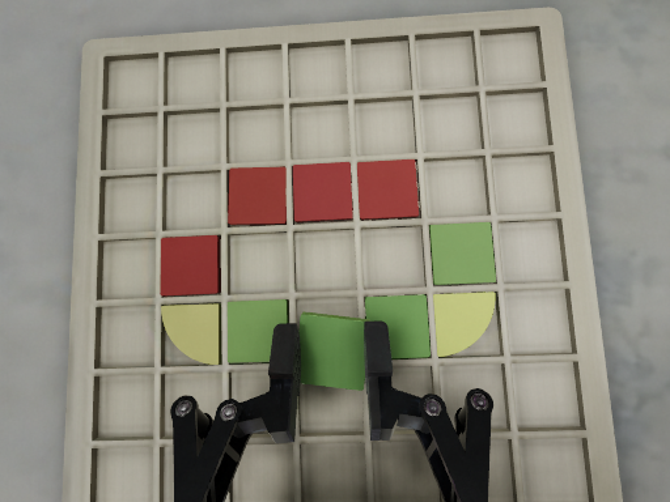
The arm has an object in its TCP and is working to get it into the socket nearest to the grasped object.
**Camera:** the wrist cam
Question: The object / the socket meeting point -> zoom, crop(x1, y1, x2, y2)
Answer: crop(220, 270, 390, 440)
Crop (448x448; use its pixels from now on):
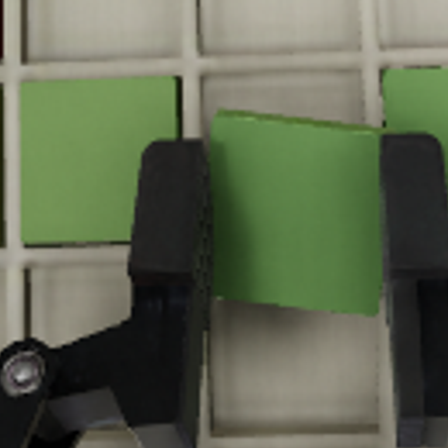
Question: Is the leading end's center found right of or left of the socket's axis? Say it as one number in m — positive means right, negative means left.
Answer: 0.003
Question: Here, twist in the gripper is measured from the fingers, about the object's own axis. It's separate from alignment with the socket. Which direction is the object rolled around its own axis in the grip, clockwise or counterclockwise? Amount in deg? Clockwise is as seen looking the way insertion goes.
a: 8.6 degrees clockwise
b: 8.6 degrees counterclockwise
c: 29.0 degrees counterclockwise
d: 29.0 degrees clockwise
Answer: a
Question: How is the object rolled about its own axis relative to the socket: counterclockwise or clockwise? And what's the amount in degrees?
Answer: Clockwise, 9.2 degrees
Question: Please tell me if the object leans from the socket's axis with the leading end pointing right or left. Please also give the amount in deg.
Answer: Hard to tell from this view: probably between 31.0 degrees left and 4.0 degrees right. A closer look or another angle would help.
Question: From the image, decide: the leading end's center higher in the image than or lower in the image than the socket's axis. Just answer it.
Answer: Lower
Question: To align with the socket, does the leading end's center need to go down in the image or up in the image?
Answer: Up
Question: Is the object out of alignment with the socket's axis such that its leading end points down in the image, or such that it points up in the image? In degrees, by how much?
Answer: Can't tell exactly from this view: probably between 35.0 degrees up and 1.0 degrees up. I'd look again from closer, or from another side.
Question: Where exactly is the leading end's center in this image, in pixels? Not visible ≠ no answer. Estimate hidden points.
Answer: [297, 207]
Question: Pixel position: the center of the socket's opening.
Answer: [283, 155]
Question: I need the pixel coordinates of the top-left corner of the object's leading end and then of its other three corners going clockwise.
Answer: [215, 107], [399, 129], [377, 305], [196, 284]
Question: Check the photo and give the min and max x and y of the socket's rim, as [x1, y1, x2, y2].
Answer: [198, 67, 371, 244]
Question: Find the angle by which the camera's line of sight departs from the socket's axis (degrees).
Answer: 7.1 degrees
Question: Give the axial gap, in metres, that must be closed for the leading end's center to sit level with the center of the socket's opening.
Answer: Can't tell exactly when looking along the axis: probably 0.004 to 0.021 m. A side view would help.
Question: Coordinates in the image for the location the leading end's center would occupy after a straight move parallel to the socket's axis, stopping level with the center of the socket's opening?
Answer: [303, 189]
